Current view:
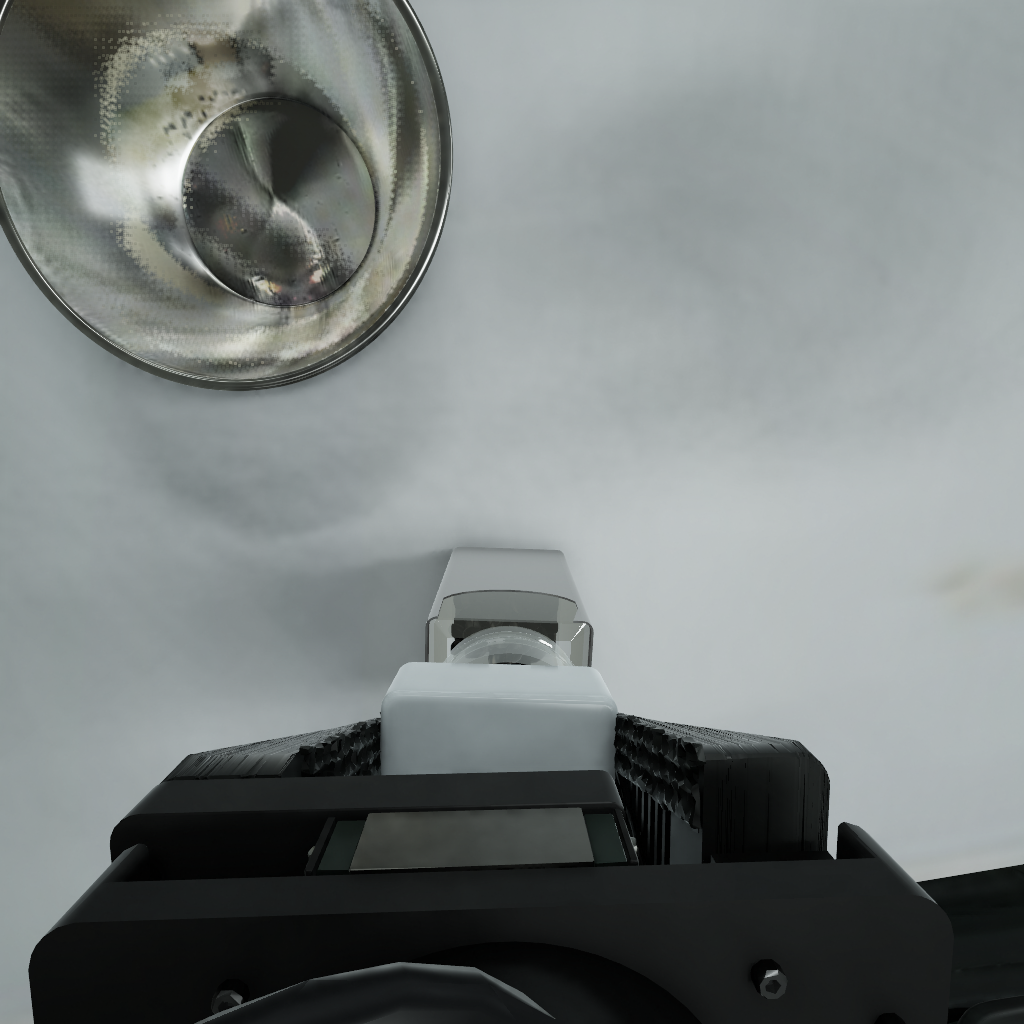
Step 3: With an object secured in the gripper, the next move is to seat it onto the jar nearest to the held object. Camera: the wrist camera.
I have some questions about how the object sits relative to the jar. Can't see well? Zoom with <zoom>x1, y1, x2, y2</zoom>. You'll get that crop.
<zoom>340, 640, 640, 940</zoom>
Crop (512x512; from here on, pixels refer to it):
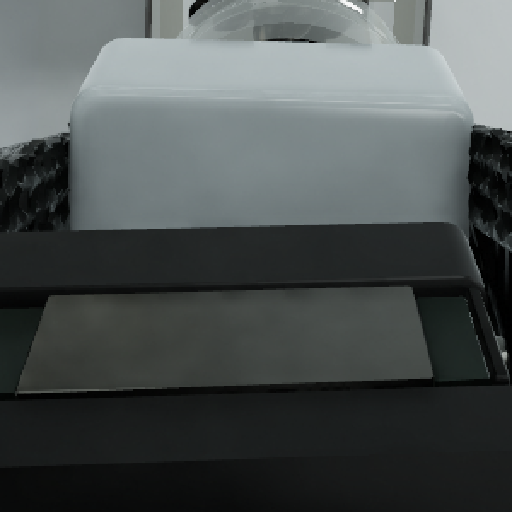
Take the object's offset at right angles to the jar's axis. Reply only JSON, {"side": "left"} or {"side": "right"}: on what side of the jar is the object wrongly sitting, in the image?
{"side": "left"}
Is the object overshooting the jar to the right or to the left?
left
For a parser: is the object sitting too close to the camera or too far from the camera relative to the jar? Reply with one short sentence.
It is too far from the camera.
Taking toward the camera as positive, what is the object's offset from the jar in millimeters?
-0.7 mm
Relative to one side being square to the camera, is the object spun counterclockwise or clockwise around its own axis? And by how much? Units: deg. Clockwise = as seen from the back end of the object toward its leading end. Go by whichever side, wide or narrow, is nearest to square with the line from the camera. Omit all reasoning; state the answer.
1.0° clockwise
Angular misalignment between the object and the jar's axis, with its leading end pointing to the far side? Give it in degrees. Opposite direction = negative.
7.6
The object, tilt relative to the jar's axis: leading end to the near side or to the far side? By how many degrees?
7.6° to the far side
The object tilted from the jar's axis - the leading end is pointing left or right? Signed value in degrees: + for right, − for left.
-0.4
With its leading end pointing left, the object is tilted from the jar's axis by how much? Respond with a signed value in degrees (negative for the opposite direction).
0.4
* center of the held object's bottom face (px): [268, 212]
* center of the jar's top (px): [285, 152]
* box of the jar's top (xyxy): [148, 24, 420, 274]
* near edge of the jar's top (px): [286, 22]
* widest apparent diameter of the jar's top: 275 px
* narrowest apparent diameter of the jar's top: 247 px
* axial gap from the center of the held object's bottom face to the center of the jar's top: 17.3 mm
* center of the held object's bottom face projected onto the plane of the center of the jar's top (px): [269, 155]
